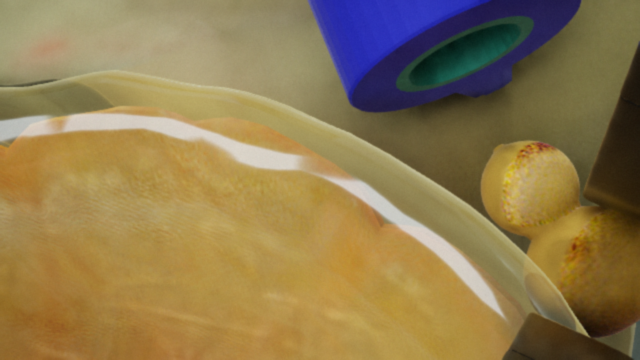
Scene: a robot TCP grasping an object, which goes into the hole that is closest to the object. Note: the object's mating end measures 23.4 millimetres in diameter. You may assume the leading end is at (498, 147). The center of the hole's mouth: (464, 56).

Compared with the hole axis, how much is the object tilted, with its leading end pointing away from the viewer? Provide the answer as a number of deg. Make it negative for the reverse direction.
3
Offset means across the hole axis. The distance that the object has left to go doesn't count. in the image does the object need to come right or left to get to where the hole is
right
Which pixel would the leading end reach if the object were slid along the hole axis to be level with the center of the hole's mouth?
(456, 55)
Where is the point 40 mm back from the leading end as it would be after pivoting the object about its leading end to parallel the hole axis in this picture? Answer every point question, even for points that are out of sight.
(583, 335)
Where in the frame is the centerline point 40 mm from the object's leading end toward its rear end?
(625, 315)
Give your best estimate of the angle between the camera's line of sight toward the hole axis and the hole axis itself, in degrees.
73°
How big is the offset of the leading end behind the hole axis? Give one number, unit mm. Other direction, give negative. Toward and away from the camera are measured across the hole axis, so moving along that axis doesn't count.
-3.0
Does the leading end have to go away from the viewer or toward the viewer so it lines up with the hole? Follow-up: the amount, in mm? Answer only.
Away, 3.0 mm
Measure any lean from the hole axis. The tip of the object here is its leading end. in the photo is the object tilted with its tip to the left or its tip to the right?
left
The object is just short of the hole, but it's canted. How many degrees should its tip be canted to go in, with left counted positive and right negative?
-12°
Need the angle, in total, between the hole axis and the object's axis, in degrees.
13°
